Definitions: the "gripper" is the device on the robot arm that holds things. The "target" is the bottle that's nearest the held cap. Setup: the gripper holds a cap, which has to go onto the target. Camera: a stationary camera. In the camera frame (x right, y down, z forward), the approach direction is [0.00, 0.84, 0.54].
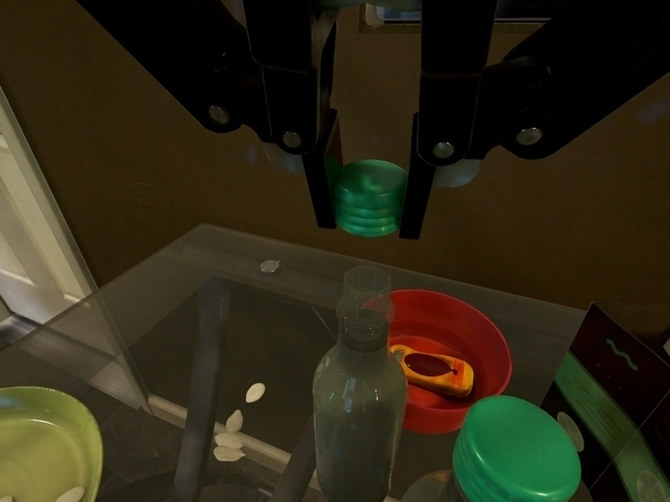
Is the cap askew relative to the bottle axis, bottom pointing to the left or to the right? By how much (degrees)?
Right, 0.5 degrees

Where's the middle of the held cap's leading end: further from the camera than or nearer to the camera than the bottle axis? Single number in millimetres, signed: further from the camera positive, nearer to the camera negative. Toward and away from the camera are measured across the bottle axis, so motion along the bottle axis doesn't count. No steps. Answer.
+2.2

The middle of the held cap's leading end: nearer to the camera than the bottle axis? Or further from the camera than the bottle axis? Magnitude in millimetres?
Further, 2.2 mm

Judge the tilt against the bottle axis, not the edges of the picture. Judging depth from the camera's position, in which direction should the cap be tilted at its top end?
Away from the camera's position

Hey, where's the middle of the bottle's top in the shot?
[367, 279]

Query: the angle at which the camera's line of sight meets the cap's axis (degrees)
54.7 degrees

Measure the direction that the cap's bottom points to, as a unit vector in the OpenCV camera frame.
[0.02, 0.75, 0.66]

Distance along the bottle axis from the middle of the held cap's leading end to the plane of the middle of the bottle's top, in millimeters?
27.4 mm

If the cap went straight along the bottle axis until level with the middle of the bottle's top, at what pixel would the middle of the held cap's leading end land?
[365, 276]

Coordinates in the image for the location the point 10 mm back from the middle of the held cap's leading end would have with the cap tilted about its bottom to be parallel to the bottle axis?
[370, 191]
